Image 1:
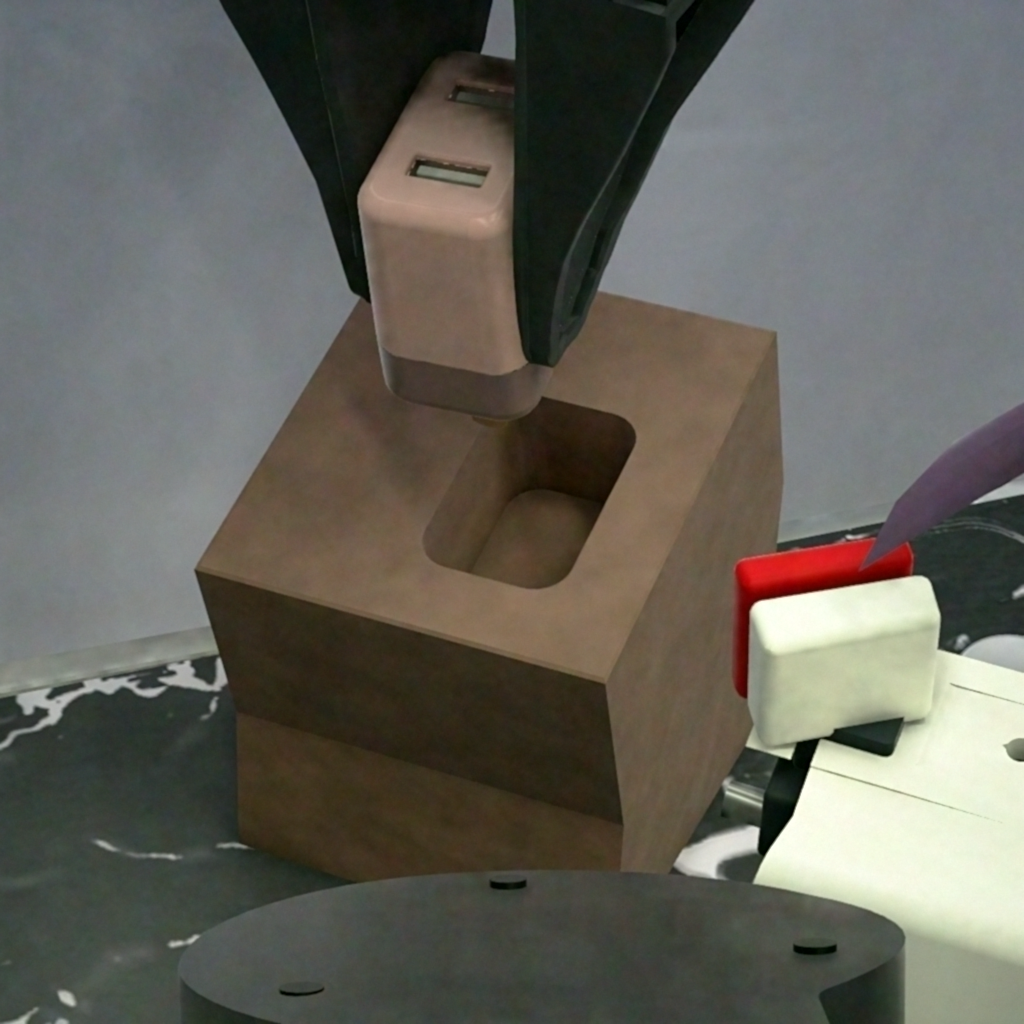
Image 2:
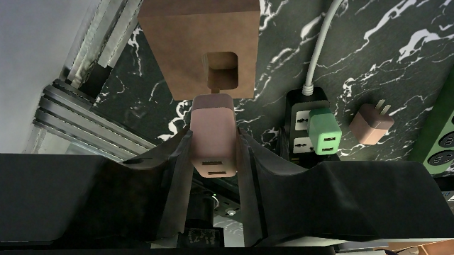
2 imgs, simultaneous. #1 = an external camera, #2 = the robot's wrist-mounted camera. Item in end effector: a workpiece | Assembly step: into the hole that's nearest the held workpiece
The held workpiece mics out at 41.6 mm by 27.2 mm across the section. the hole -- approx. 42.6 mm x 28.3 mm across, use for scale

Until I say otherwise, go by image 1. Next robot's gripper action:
Roll the workpiece 4° clockwise, as seen from its back end. Shift the workpiece 2.2 mm right and 1.8 mm closer to the camera. Then slide it straight in.
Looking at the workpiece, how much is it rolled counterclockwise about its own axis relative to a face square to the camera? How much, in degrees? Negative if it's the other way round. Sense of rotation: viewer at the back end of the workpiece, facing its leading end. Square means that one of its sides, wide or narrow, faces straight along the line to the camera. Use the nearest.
-25
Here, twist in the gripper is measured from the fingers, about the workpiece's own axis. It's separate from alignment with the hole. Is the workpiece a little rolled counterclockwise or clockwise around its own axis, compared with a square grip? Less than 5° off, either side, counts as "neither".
counterclockwise
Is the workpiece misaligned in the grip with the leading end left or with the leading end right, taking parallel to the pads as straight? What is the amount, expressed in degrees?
right, 1°
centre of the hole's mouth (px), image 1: [530, 488]
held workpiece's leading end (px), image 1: [503, 398]
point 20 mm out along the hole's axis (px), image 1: [518, 413]
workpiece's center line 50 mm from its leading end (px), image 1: [474, 184]
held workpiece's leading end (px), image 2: [217, 93]
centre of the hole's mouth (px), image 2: [221, 72]
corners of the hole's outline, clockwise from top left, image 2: [200, 52], [237, 51], [238, 89], [208, 90]
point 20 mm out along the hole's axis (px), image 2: [220, 91]
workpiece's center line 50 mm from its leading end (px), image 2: [214, 152]
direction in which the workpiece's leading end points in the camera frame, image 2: [0.00, -0.86, 0.52]
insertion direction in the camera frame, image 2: [0.01, -0.86, 0.50]
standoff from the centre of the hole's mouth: 22.5 mm
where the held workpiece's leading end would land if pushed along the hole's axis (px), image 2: [217, 72]
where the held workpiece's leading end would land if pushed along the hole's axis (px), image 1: [516, 483]
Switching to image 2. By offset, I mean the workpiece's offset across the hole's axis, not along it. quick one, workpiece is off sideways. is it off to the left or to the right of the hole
to the left
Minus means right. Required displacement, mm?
-2.9 mm
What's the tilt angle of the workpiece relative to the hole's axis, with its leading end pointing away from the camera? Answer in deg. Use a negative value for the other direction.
+1
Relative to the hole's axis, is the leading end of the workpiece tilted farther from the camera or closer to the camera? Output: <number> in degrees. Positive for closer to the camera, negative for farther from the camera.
-1
